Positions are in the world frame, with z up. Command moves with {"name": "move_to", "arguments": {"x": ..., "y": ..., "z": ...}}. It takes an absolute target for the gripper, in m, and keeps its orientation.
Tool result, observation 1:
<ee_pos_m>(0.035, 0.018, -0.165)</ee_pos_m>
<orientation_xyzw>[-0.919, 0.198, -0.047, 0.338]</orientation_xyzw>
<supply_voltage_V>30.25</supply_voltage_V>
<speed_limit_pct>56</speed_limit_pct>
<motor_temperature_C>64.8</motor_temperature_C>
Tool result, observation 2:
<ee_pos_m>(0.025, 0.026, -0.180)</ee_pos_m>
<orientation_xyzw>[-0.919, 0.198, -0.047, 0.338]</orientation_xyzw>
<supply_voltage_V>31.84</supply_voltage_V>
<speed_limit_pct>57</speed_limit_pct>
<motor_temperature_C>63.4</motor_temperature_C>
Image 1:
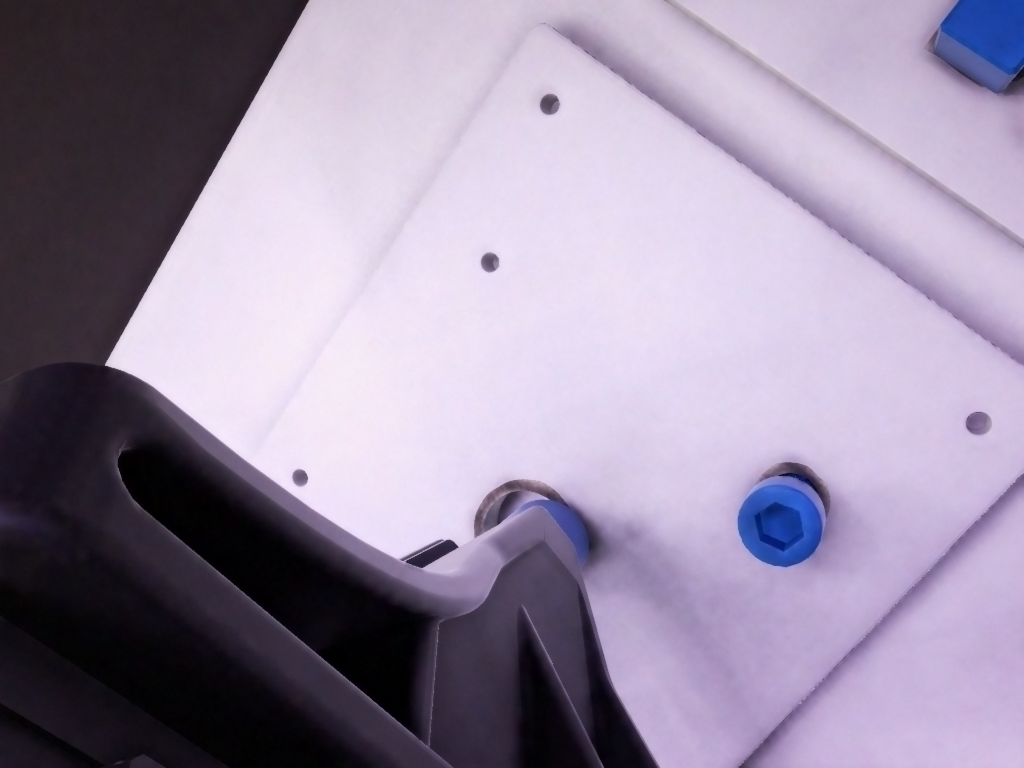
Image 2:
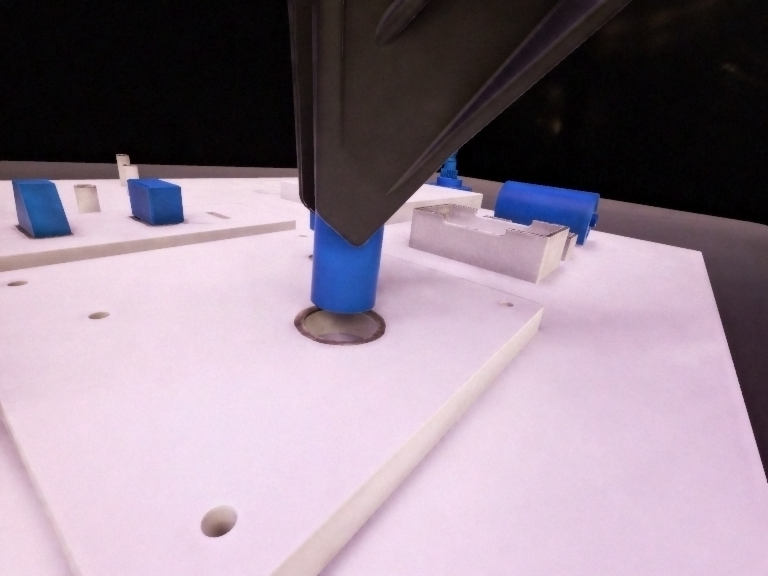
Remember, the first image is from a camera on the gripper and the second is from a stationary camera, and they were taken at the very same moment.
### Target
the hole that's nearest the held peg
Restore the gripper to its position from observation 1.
{"name": "move_to", "arguments": {"x": 0.035, "y": 0.018, "z": -0.165}}
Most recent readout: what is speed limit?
57%
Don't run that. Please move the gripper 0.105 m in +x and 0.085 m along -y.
{"name": "move_to", "arguments": {"x": 0.130, "y": -0.059, "z": -0.180}}
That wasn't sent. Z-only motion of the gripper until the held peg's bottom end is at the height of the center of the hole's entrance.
{"name": "move_to", "arguments": {"x": 0.025, "y": 0.026, "z": -0.183}}
